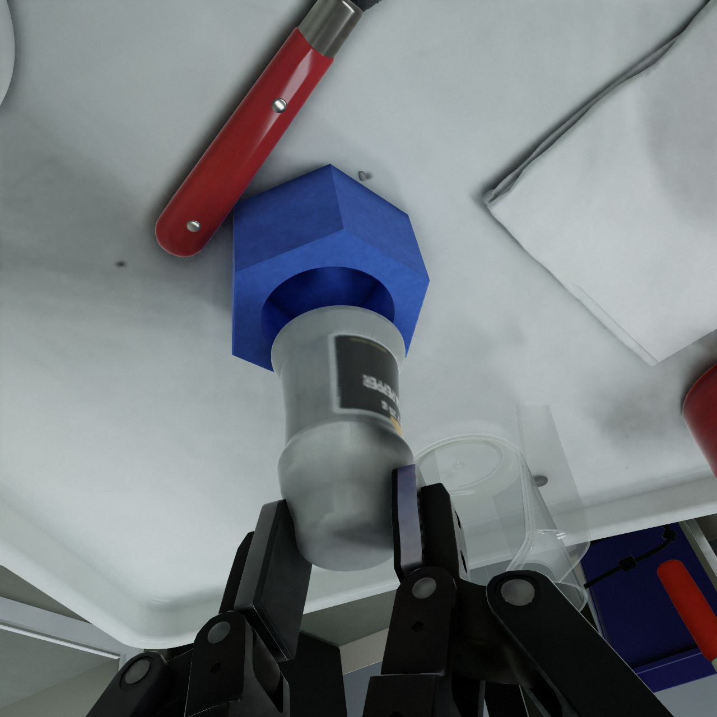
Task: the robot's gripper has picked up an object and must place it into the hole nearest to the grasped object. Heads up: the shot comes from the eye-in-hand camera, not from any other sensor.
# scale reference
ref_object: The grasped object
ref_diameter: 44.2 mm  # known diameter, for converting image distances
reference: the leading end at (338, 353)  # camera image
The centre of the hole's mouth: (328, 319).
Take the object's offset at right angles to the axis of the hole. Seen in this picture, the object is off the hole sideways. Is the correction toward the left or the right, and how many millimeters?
Toward the left, 1.5 mm

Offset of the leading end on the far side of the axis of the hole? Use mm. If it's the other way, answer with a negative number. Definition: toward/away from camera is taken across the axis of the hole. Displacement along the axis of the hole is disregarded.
7.3

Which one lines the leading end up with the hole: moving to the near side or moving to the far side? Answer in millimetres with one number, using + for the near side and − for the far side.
7.3

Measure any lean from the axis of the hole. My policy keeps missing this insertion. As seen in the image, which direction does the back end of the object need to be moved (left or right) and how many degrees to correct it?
Right, 4 degrees

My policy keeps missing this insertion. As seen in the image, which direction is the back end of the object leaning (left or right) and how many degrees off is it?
Left, 4 degrees
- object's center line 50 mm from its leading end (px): (347, 482)
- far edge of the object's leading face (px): (344, 395)
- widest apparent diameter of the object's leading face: 133 px
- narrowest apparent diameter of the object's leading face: 92 px
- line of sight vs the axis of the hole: 43 deg
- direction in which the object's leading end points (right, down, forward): [-0.07, -0.73, 0.68]
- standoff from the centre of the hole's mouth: 9.0 mm
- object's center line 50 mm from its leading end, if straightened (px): (359, 481)
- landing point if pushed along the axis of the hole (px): (335, 334)
